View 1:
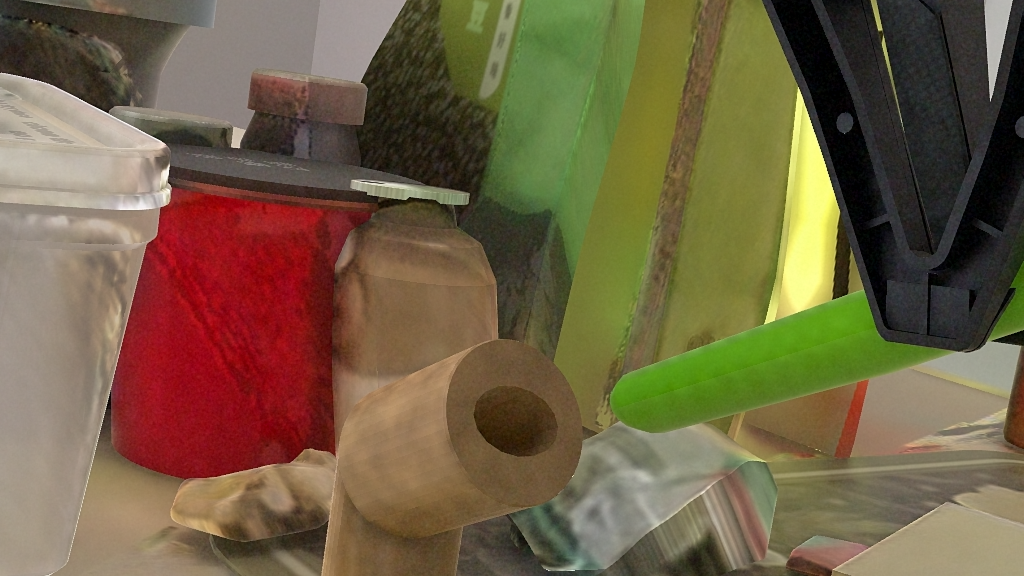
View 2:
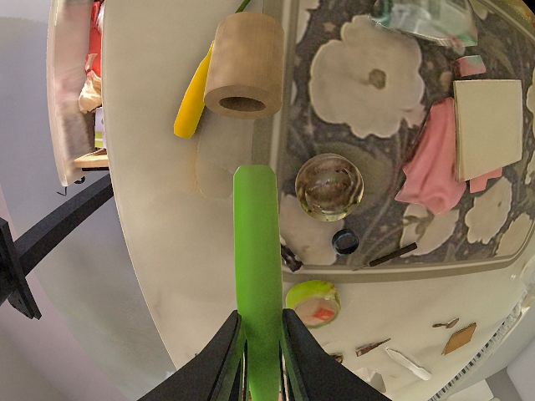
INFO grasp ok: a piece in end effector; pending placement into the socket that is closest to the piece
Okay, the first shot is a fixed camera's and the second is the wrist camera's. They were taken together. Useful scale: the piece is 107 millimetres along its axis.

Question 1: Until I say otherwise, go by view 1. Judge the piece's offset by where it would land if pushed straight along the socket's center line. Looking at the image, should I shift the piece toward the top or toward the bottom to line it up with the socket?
Shift it toward the top of the image.
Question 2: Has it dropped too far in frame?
Yes
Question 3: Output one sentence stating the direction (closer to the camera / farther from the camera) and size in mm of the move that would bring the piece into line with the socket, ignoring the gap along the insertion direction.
Move it 5.6 mm closer to the camera.
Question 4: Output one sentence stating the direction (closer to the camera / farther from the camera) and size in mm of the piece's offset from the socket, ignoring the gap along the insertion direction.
The piece is 5.6 mm farther from the camera.
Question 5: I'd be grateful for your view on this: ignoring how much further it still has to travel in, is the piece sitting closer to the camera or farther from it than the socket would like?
farther
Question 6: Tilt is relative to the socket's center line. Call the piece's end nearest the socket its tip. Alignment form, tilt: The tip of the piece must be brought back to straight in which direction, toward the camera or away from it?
The tip must be brought back 5.5° away from the camera.
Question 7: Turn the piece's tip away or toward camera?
away
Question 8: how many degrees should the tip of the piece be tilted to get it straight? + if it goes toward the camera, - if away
-5.5°
